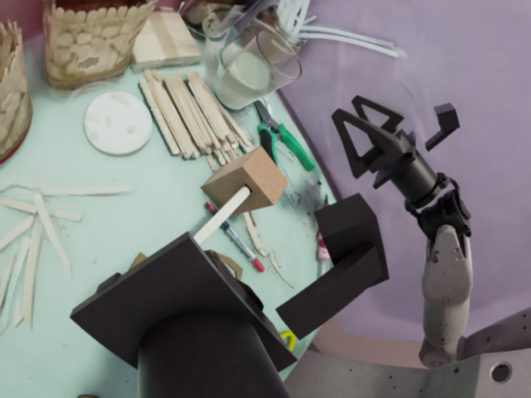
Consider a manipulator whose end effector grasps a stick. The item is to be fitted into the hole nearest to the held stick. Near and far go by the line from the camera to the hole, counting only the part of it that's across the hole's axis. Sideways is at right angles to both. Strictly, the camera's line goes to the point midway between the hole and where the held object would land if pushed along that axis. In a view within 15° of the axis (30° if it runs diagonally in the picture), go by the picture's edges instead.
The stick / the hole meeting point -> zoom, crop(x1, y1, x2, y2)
crop(200, 140, 300, 240)
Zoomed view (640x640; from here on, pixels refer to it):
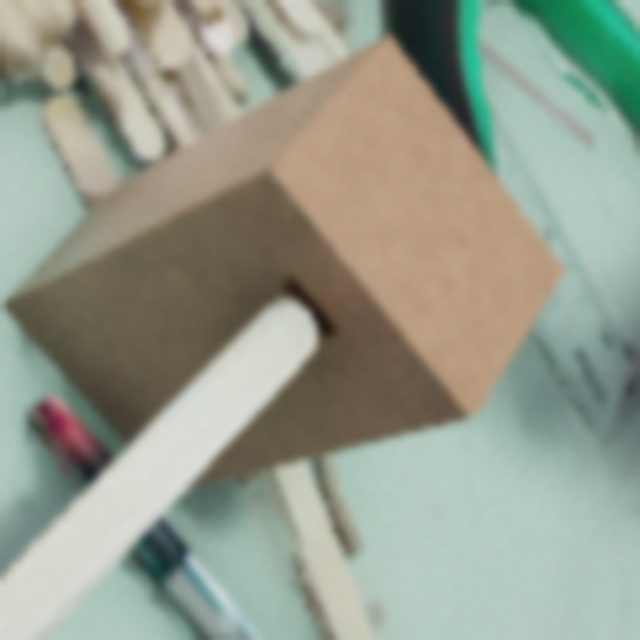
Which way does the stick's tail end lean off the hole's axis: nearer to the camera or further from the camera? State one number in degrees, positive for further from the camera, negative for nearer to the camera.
-1
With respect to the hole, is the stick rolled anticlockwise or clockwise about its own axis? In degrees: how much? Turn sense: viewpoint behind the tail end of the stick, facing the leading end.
Unclear from this view: probably between 5° clockwise and 27° anticlockwise. I'd look again from closer, or from another side.
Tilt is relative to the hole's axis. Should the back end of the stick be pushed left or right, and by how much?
Right, 6°
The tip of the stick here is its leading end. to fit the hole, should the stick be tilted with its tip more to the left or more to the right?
left
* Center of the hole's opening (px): (309, 308)
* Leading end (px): (305, 313)
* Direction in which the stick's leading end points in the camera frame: [0.52, -0.60, 0.61]
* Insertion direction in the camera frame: [0.45, -0.66, 0.60]
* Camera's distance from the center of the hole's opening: 24.0 cm
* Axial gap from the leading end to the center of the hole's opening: 1.1 mm
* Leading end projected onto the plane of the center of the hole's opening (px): (309, 309)
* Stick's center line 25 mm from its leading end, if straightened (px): (224, 421)
